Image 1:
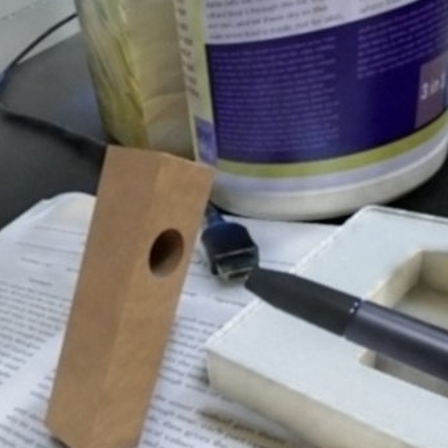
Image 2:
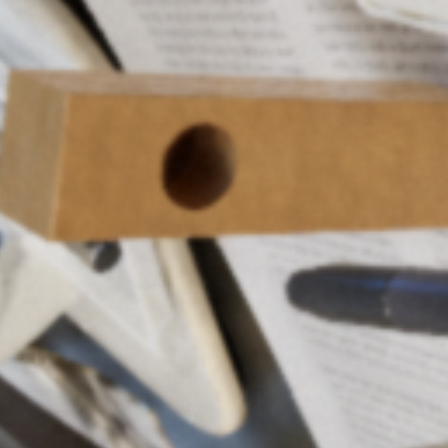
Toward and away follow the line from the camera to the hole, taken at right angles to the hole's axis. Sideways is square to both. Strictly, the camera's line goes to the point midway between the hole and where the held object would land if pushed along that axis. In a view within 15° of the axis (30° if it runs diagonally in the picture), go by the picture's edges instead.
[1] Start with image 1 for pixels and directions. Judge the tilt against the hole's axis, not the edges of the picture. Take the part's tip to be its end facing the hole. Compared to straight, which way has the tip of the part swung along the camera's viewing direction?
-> Toward the camera

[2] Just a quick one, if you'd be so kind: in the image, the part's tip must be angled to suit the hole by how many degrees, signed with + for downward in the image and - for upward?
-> +4°

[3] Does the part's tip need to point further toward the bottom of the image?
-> Yes

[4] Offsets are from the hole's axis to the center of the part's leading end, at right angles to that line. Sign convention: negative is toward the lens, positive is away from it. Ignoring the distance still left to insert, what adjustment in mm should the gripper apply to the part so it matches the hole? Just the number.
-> 10.0

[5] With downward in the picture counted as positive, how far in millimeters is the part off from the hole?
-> -0.6 mm

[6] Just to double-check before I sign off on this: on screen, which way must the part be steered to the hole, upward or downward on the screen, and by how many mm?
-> Downward, 0.6 mm
